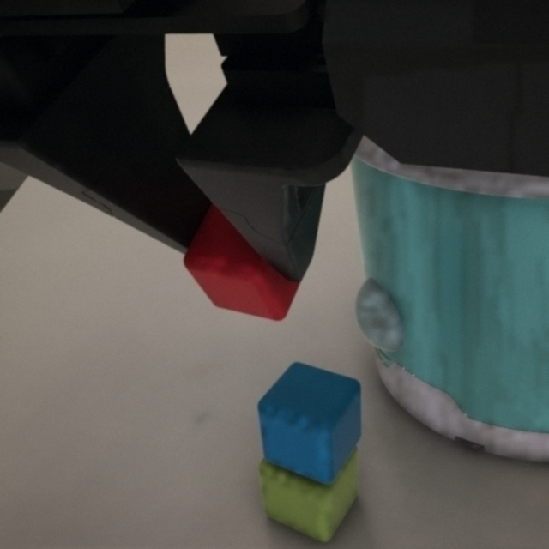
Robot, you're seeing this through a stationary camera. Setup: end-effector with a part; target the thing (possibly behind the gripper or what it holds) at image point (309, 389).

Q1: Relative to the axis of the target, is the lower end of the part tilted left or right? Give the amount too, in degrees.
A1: right, 14°
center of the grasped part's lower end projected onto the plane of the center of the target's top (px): (275, 376)
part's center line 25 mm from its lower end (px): (236, 231)
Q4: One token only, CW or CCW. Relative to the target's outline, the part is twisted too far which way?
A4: CCW
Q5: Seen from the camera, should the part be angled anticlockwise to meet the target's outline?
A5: No
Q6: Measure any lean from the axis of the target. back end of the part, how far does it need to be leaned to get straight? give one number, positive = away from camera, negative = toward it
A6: +26°
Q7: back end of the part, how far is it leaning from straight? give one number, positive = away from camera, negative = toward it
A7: -26°
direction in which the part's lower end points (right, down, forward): [0.30, 0.54, 0.79]
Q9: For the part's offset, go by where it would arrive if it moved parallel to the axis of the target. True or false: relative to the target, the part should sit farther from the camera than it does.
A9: False
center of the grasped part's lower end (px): (265, 280)
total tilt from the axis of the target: 29°
